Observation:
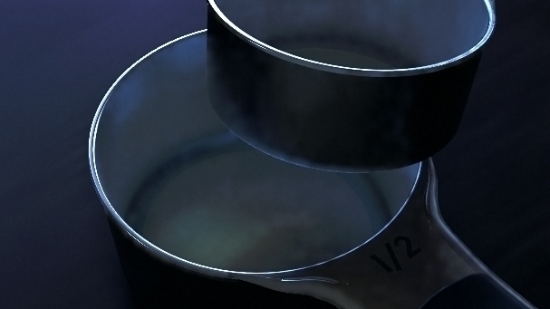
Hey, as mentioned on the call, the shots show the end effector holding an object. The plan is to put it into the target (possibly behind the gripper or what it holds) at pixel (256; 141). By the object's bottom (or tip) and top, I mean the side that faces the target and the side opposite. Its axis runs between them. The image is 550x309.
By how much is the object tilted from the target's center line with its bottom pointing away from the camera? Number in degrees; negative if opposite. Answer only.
-15

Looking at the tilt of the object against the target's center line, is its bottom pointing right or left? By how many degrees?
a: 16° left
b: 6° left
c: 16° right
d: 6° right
b

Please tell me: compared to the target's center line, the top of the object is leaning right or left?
right

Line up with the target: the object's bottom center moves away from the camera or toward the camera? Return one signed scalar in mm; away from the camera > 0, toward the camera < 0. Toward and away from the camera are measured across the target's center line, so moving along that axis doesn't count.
-2

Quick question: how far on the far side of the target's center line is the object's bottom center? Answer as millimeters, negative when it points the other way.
2

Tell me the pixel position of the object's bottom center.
x=332, y=103

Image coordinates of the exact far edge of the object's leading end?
x=327, y=39

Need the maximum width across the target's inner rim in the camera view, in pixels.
325

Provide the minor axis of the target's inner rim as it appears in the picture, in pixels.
242

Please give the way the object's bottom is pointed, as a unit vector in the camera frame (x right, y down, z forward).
[-0.09, 0.81, 0.58]

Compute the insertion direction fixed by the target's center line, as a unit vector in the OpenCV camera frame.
[0.03, 0.64, 0.77]

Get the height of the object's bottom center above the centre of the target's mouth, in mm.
10

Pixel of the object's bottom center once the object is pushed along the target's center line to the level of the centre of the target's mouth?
x=330, y=135

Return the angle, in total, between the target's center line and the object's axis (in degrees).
16
